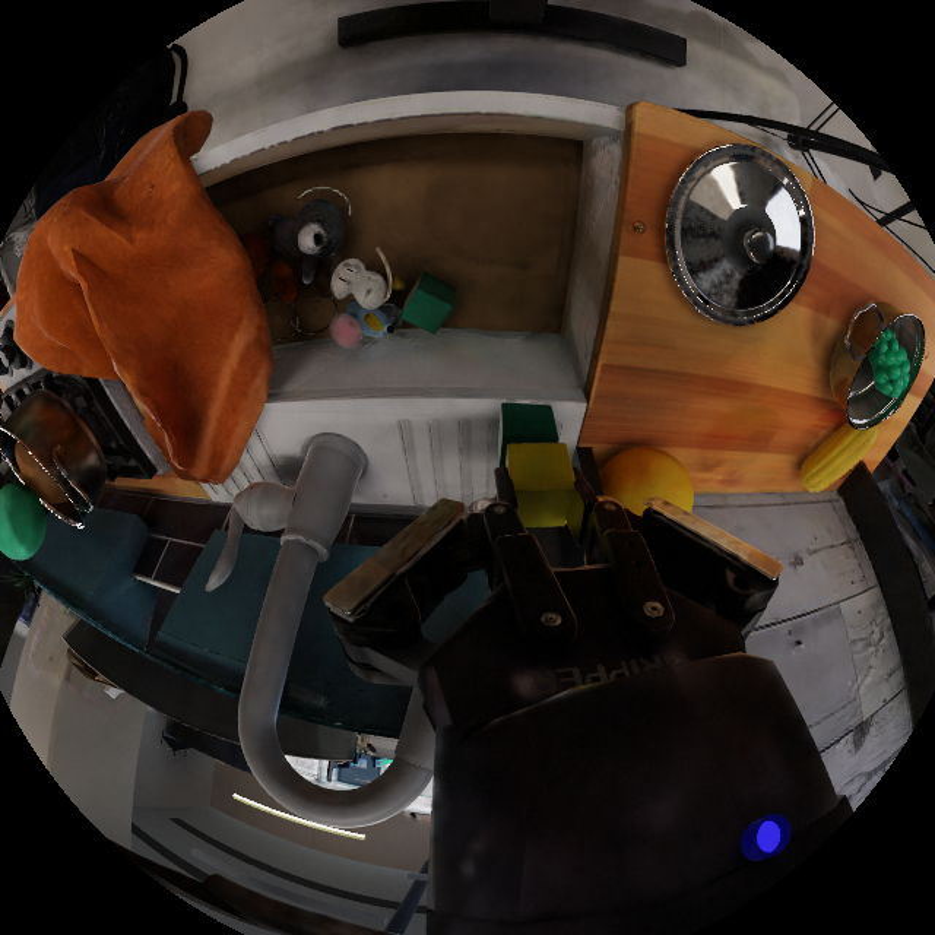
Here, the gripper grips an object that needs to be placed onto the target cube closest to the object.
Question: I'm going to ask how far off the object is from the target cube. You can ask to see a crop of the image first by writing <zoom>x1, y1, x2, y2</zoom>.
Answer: <zoom>450, 370, 600, 520</zoom>
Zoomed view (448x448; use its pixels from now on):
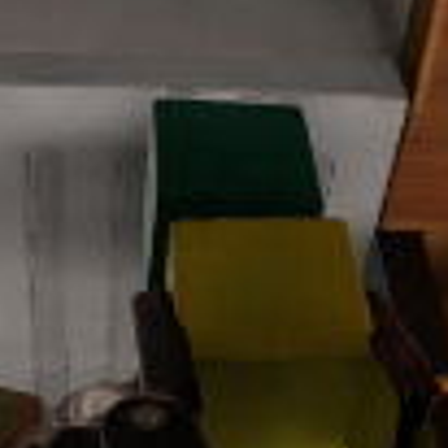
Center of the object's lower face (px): (250, 278)
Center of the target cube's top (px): (232, 261)
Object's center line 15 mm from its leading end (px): (261, 347)
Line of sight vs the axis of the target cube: 46.3°
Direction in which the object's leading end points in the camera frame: [0.01, -0.74, 0.67]
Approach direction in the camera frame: [0.04, -0.74, 0.67]
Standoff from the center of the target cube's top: 11 mm
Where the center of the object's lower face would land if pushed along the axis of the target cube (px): (245, 233)
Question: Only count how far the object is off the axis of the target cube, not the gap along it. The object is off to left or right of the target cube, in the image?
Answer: Right
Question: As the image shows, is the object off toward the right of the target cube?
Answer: Yes
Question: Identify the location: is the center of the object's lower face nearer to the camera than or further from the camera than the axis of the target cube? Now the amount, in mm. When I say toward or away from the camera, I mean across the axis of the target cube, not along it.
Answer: 7 mm nearer
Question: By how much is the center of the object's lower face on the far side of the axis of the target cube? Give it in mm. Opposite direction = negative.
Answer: -7
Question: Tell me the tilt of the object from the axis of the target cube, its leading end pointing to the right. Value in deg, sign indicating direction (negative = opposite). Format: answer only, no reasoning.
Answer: -1.6
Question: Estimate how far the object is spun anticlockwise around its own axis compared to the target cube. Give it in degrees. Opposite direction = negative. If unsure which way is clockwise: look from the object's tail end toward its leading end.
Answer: 2.9
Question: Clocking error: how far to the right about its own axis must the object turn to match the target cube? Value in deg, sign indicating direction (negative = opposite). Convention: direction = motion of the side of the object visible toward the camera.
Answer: 2.9
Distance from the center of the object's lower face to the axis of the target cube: 7 mm
